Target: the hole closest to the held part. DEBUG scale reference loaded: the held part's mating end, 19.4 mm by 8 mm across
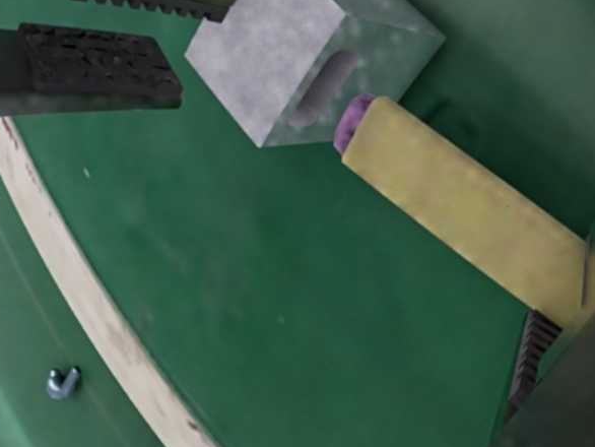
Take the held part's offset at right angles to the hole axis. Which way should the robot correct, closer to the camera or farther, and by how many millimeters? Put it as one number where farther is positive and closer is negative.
+1.8 mm

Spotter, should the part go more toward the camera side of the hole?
No

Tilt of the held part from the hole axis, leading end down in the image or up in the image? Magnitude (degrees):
Down, 8°

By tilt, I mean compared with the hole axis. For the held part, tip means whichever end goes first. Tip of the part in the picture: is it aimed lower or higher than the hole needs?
lower

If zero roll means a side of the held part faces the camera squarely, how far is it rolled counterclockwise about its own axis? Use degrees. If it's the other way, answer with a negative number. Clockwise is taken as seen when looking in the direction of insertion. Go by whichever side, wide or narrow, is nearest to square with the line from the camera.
21
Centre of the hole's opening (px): (324, 89)
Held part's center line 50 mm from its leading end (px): (505, 235)
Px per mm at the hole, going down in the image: 3.9
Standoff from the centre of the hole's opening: 1.15 cm
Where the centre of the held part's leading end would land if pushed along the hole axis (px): (320, 87)
